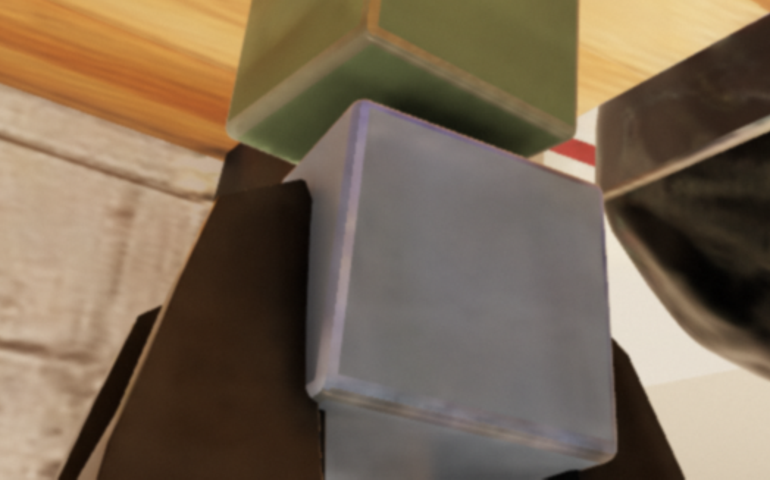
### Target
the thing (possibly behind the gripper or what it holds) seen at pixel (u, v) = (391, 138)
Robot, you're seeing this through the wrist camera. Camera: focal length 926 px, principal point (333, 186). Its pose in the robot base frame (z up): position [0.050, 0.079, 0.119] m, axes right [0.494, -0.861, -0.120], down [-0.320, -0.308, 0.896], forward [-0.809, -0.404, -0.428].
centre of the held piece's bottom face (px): (411, 203)
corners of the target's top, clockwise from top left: (217, 135), (369, 30), (581, 142), (407, 215)
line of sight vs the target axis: 61 degrees
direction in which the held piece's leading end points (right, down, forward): [0.06, -0.84, 0.53]
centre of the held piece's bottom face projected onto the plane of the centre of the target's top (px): (417, 140)
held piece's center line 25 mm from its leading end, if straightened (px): (390, 435)
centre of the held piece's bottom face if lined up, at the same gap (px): (385, 201)
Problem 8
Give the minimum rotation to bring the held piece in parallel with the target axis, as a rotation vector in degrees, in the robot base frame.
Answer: [0, -8, 0]
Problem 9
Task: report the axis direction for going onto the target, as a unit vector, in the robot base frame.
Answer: [0.00, 0.00, -1.00]
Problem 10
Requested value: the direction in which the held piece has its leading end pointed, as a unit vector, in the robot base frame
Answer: [-0.13, -0.01, -0.99]
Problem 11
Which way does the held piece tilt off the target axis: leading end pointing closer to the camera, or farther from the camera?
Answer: farther
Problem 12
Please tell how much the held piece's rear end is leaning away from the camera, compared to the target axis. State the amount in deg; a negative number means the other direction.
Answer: -7
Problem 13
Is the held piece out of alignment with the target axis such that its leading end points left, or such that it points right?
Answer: left
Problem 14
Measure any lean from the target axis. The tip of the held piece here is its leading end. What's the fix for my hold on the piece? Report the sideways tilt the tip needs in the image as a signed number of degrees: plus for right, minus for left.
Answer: 4°
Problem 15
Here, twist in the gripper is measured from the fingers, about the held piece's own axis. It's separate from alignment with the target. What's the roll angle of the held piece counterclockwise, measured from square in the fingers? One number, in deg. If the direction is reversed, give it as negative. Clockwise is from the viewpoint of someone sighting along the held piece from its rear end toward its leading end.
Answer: 1
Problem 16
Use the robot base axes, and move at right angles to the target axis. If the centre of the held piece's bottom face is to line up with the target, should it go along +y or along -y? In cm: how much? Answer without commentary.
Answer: +y, 0.2 cm
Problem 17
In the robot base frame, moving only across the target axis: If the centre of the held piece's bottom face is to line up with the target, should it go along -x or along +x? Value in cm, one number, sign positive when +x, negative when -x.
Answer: -0.2
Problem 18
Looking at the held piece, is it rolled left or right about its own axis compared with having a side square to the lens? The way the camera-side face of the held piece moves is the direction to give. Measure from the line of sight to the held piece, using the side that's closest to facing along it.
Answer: right
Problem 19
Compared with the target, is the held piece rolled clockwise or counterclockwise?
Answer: counterclockwise
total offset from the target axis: 0.3 cm
